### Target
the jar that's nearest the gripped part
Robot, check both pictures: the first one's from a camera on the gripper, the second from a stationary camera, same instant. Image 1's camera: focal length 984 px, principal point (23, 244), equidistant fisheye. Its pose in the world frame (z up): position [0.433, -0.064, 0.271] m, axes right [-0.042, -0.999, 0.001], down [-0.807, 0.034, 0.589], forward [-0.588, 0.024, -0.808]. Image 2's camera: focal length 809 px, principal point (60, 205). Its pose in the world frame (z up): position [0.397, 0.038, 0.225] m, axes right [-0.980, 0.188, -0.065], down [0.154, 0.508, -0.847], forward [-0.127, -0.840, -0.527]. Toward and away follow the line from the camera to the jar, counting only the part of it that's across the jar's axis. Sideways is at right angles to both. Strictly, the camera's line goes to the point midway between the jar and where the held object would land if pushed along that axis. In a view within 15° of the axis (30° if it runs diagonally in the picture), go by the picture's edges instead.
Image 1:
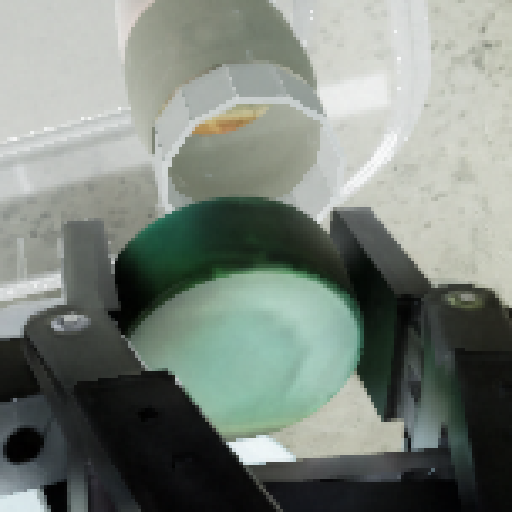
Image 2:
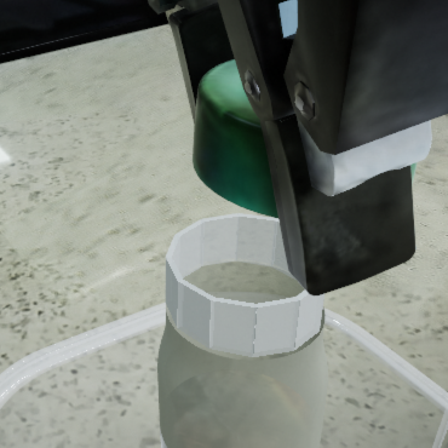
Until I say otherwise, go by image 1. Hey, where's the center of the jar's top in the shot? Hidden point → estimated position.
(254, 179)

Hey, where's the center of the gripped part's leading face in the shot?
(221, 291)

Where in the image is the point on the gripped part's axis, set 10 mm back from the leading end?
(231, 332)

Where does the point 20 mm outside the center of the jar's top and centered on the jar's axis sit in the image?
(276, 240)

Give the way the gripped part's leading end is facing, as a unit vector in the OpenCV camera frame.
[-0.01, -0.63, 0.78]

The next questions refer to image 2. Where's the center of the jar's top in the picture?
(246, 256)

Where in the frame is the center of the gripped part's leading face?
(298, 171)

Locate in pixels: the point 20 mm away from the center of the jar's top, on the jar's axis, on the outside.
(251, 181)

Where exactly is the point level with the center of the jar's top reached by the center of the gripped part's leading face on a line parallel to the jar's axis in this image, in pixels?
(287, 279)

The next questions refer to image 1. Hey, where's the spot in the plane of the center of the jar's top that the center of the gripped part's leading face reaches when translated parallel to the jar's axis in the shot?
(198, 203)

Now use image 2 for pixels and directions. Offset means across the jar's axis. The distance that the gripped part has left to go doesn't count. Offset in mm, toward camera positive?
7.2 mm

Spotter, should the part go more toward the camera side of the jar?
No

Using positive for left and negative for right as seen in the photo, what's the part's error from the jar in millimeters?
-9.2 mm

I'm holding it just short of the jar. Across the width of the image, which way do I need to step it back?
To the left.

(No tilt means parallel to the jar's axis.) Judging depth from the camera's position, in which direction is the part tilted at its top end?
Away from the camera's position

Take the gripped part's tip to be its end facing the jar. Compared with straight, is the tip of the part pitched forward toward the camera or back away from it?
The tip is pitched forward toward the camera.

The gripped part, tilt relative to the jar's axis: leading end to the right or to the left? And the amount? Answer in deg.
left, 2°

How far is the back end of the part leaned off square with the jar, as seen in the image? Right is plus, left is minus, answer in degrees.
2°
